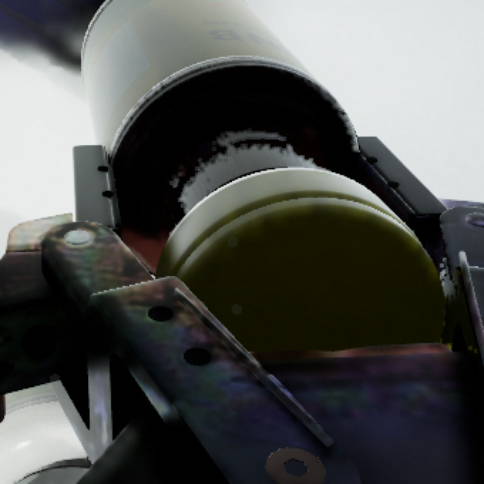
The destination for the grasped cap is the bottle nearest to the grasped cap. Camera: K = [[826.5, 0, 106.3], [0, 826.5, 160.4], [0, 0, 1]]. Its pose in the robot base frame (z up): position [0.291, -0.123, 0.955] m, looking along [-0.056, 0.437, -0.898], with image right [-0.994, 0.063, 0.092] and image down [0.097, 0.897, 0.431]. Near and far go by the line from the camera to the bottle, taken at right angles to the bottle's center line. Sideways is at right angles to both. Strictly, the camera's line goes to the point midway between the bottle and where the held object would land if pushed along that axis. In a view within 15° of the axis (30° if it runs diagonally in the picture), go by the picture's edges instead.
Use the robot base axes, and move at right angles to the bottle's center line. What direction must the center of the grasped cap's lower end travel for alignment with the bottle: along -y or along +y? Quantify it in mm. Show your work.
Move right ≈ 0.6 mm, along [-0.92, -0.40, 0.00]
Move farther from the camera ≈ 1.7 mm, along [-0.40, 0.92, 0.00]
y: 0.6 × -0.4 + 1.7 × 0.92 = 1.3 mm
Answer: 1.3 mm +y
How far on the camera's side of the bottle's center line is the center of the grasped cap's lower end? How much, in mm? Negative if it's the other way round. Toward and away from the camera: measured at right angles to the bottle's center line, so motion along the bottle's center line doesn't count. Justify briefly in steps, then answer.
Leading end at (281, 285), bottle at (269, 254)
Gap along the axis ≈ 10.8 mm
Pushed straight on, it lands at (262, 248)
Its miss has a component of 8.5 px closer to the camera
Scale that way ≈ 4.98 px/mm
Offset = 8.5 / 4.98 = 1.7 mm
Answer: 1.7
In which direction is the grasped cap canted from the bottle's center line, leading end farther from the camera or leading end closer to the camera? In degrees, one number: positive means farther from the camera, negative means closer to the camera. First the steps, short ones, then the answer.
If it were straight, the grasped cap would be seen about 38° from end-on
It's seen about 35° from end-on
Its back end leans 38 - 35 = 3° closer to the camera, so its leading end points farther from the camera
Answer: 3
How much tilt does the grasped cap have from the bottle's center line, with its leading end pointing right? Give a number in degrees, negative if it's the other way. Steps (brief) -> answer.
Leading end at (281, 285)
10 mm back along its center line: (298, 322)
If it were straight, that would be at (300, 324)
The difference has a component of 0.7 px left
At about 7.05 px/mm, that's 0.7 / 7.05 = 0.1 mm
Its back end leans asin(0.1 / 10) = 1° that way, so its leading end points right
Answer: 1
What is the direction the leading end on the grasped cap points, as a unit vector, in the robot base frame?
[-0.03, 0.05, -1.00]
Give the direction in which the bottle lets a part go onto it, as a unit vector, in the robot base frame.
[0.00, 0.00, -1.00]
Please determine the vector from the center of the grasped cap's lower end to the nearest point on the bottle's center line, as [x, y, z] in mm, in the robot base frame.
[-1.2, 1.3, 0.0]
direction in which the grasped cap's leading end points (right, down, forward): [-0.06, -0.39, 0.92]
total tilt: 3 degrees
